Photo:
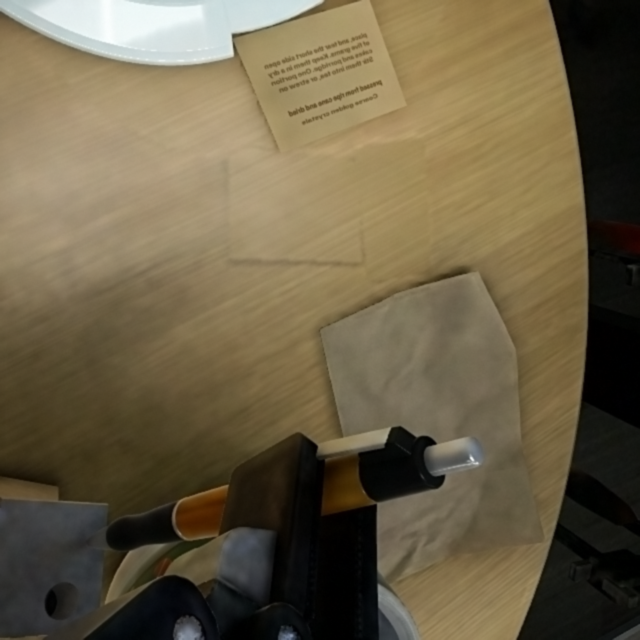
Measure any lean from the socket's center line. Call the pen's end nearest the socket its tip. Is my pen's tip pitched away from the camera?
No.
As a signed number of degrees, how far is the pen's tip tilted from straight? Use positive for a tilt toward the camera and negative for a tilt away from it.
+5°
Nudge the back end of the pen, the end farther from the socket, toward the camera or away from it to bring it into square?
Toward the camera
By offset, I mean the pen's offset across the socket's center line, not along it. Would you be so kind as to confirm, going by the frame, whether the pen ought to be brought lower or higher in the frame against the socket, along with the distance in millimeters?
Lower, 15 mm
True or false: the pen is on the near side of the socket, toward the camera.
False
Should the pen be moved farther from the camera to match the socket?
No
